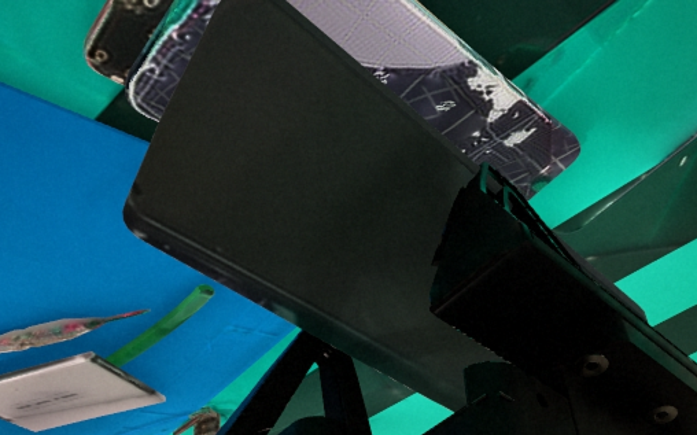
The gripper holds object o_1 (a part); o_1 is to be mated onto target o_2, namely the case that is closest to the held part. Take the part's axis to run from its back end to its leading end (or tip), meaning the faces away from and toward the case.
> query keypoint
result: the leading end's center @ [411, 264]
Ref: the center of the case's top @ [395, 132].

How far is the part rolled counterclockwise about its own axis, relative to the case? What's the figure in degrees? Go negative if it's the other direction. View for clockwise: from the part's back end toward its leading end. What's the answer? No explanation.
1

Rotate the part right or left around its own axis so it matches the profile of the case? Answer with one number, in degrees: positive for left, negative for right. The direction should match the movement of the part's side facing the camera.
-1

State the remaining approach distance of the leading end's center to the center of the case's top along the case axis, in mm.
54.9 mm

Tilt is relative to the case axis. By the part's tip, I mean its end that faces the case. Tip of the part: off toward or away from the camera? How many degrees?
Away, 16°

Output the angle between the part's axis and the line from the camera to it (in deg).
41°

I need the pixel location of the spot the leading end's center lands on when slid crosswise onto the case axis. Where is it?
[432, 258]

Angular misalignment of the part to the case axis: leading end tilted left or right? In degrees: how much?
Right, 11°

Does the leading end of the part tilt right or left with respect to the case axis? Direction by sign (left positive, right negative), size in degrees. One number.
-11

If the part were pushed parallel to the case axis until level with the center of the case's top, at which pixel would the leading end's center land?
[377, 136]

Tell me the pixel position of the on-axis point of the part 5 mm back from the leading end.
[411, 275]

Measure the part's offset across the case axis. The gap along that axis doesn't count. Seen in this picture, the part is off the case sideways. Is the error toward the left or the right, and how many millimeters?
Toward the left, 6.4 mm

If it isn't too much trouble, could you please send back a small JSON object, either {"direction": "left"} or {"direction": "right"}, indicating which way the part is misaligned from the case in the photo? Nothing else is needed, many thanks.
{"direction": "left"}
